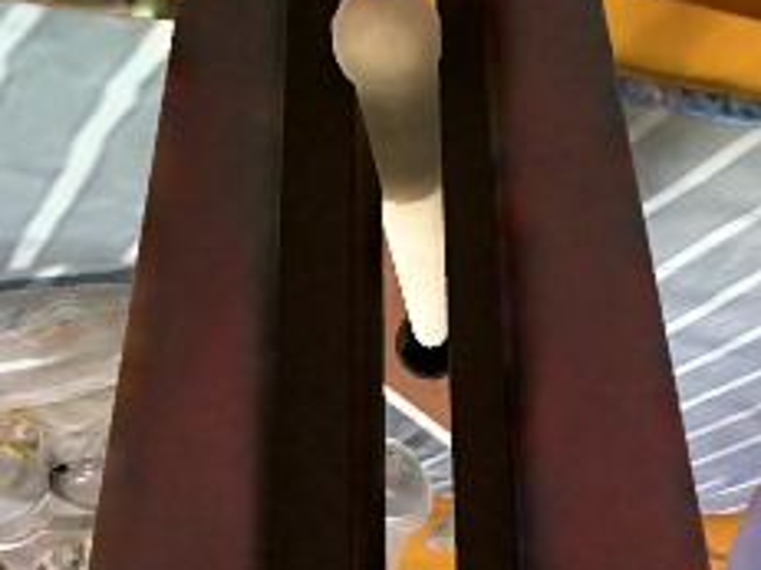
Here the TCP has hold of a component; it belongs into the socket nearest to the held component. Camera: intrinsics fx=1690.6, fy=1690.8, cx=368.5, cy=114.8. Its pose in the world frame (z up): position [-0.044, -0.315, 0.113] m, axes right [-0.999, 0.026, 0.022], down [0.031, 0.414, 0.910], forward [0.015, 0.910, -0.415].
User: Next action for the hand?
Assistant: Shift the component 2 mm down in the image. Then slide it straight in.

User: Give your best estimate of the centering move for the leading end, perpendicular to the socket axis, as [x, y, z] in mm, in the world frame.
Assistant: [-0.1, 0.3, 1.5]

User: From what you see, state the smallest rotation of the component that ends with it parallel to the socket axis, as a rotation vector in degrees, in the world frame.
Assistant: [1, 0, -1]

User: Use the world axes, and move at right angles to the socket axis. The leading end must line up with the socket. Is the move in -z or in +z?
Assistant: +z

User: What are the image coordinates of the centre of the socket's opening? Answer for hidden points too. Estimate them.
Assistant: [431, 343]

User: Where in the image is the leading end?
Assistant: [430, 330]

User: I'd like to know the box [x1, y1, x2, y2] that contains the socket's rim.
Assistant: [400, 312, 462, 374]

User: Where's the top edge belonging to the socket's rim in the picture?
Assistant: [431, 311]

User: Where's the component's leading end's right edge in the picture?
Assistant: [447, 330]

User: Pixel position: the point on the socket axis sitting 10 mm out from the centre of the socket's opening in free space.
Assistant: [432, 337]

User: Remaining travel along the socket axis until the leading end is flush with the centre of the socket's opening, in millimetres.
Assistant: Can't tell exactly from nearly end-on: about 0 to 13 mm. A look from the side would help.

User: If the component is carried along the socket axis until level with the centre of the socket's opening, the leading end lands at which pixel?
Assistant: [430, 332]
